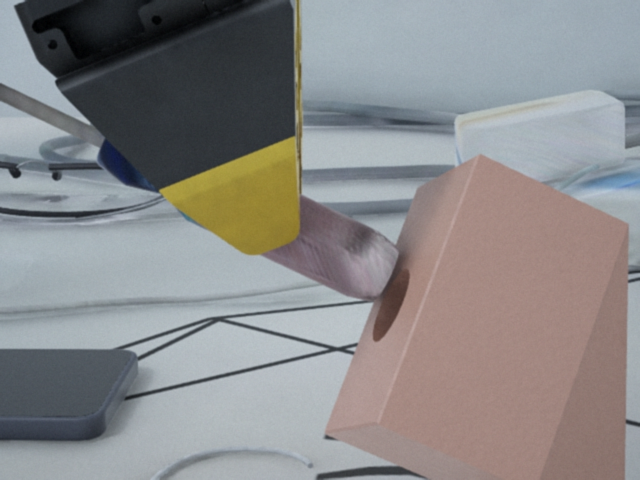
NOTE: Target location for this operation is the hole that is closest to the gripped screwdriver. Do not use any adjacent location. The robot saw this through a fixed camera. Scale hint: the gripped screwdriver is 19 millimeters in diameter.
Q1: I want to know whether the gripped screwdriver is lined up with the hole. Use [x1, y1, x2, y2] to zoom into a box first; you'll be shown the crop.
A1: [250, 160, 450, 360]
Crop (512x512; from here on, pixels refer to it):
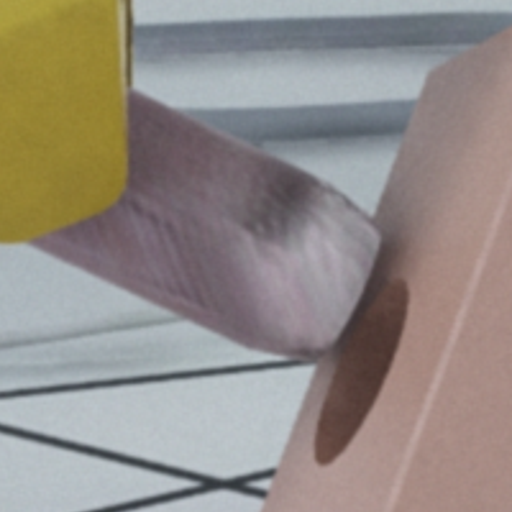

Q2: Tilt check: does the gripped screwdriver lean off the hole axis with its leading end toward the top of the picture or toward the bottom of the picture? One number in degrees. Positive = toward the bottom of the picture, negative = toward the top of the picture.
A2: 1

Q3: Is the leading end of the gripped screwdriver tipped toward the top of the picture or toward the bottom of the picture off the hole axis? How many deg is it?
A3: Down, 1 degree

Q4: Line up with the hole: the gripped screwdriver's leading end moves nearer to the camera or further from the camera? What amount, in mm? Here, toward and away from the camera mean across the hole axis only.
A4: Nearer, 13.0 mm

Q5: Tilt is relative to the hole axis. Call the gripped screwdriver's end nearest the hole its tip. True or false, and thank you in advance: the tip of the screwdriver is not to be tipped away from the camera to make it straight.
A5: False

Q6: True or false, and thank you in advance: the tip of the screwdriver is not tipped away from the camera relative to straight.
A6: True

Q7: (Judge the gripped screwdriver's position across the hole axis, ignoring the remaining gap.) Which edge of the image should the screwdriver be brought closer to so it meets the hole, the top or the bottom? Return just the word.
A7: bottom

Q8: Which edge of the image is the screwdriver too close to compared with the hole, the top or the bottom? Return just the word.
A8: top

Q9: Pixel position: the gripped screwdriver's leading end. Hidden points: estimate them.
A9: [359, 298]

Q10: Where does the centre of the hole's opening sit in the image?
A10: [361, 372]

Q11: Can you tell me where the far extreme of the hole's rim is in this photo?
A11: [339, 361]

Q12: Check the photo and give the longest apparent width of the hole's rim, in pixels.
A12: 203 px

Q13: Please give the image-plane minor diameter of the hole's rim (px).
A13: 49 px

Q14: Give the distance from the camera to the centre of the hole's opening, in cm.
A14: 47.6 cm

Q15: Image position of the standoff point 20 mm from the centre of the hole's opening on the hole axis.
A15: [183, 292]

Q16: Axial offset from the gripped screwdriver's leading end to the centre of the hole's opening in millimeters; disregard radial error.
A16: 0.1 mm

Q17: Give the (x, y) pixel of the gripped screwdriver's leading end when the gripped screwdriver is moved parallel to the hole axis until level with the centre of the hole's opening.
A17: [360, 299]

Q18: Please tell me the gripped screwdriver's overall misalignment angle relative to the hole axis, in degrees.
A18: 7 degrees
